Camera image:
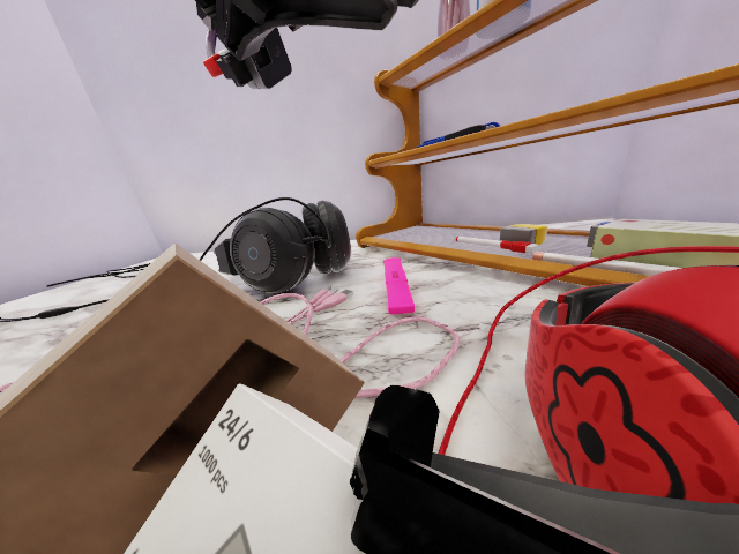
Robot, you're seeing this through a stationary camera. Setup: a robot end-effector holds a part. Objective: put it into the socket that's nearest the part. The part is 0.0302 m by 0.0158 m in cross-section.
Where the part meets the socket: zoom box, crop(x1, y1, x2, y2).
crop(0, 174, 380, 554)
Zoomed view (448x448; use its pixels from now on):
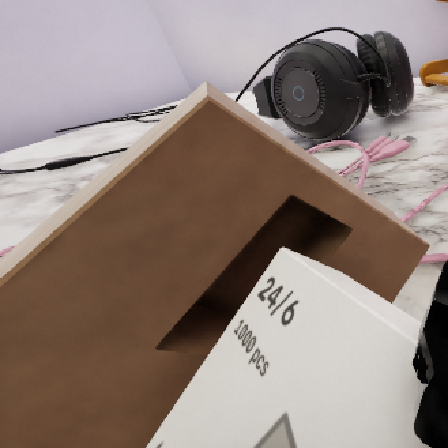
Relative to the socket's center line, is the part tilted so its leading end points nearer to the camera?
No
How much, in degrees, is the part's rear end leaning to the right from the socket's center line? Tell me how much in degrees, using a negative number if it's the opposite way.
12.2
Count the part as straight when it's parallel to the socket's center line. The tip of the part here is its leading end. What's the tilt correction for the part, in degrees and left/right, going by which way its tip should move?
12.2° right
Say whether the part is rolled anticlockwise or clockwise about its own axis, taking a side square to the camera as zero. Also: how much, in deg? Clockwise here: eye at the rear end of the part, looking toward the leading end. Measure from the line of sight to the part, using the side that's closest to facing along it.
Anticlockwise, 27.1°
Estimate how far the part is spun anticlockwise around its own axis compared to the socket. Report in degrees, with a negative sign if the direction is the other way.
-0.8
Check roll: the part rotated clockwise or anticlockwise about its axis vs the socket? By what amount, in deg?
Clockwise, 0.8°
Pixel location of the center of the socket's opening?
(271, 278)
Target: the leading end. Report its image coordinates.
(260, 348)
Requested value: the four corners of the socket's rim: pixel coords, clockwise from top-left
(291, 193), (353, 229), (252, 360), (153, 349)
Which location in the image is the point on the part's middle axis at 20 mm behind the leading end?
(316, 429)
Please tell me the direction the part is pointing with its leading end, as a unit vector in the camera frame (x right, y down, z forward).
[-0.77, 0.00, 0.64]
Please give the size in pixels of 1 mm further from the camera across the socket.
3.7
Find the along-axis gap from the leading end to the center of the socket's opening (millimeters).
15.1 mm
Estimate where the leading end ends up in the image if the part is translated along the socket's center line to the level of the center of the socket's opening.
(249, 290)
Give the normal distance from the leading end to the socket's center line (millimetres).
4.2 mm
